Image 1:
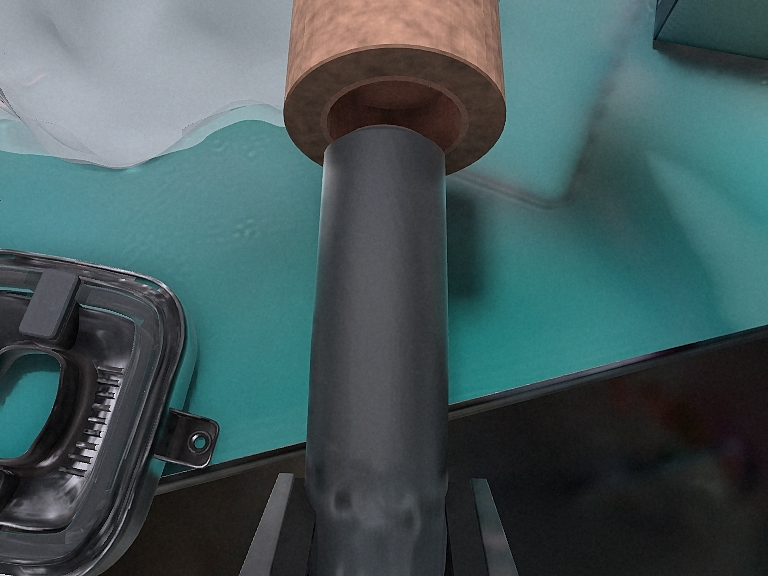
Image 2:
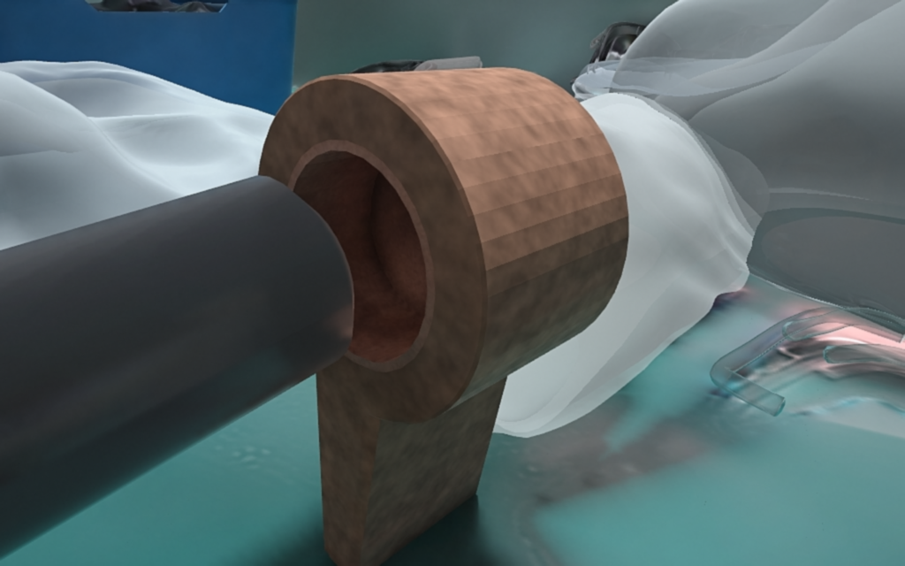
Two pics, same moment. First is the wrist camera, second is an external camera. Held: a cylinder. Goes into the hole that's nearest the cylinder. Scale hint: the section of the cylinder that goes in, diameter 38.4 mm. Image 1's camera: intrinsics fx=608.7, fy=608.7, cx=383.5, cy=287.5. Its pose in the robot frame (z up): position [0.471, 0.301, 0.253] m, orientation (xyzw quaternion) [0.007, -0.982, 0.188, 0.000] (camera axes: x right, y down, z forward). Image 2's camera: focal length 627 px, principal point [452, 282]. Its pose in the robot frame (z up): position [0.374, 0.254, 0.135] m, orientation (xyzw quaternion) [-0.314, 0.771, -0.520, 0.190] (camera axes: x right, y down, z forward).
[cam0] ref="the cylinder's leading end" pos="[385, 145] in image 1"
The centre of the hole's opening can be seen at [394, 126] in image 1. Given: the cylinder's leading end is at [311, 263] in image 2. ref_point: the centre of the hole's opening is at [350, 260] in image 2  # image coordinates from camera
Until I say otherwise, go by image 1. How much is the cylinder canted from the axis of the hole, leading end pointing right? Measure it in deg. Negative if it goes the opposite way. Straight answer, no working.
1
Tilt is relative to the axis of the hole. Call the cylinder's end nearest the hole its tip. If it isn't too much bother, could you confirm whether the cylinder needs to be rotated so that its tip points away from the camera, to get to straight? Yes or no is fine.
Yes
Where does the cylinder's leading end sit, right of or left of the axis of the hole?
left
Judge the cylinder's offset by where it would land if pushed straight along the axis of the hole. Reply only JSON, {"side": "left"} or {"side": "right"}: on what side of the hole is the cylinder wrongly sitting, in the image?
{"side": "left"}
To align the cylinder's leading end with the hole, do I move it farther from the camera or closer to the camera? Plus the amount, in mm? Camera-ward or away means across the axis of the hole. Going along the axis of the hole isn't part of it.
0 mm
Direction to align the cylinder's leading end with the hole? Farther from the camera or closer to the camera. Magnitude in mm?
0 mm
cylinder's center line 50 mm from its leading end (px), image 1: [380, 299]
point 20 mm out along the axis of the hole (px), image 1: [393, 180]
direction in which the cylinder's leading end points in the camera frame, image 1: [0.03, -0.97, 0.24]
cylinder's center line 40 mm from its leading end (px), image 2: [99, 355]
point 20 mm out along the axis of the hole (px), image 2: [261, 287]
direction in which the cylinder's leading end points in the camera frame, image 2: [0.69, -0.38, 0.62]
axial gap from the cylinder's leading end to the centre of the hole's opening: 7 mm
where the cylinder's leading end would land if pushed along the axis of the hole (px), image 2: [341, 254]
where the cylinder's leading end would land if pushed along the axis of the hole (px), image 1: [385, 125]
